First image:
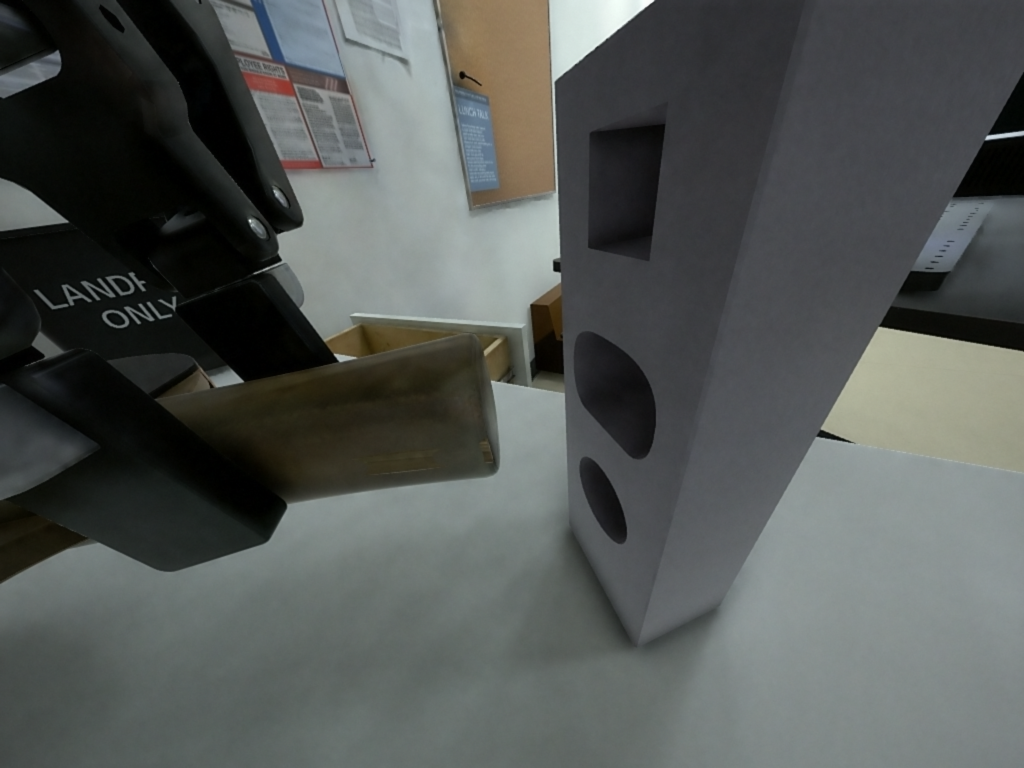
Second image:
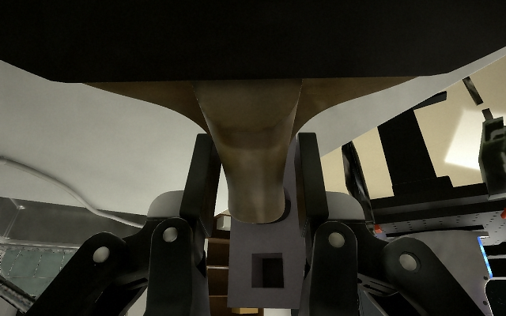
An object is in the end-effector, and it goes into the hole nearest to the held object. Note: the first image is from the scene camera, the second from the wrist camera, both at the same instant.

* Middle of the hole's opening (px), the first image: [606, 391]
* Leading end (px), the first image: [489, 397]
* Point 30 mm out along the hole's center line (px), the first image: [494, 426]
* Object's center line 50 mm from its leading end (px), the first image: [272, 440]
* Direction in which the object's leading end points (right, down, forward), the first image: [0.98, -0.19, -0.01]
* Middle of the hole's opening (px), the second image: [265, 203]
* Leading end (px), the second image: [256, 202]
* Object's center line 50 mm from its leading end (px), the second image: [253, 161]
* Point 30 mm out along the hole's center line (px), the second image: [255, 189]
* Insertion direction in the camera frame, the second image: [0.25, 0.44, 0.86]
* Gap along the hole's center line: 30 mm
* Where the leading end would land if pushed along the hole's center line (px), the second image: [266, 214]
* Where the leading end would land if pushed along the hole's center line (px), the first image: [607, 364]

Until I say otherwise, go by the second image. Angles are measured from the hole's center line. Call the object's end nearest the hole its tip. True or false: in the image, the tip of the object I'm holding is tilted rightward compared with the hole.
False

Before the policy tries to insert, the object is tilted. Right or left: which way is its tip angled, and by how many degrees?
Left, 12 degrees

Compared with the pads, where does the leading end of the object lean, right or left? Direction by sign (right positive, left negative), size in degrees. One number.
-1

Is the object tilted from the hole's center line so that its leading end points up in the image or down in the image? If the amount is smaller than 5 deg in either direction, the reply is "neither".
neither

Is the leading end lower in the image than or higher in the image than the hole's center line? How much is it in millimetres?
Lower, 8 mm
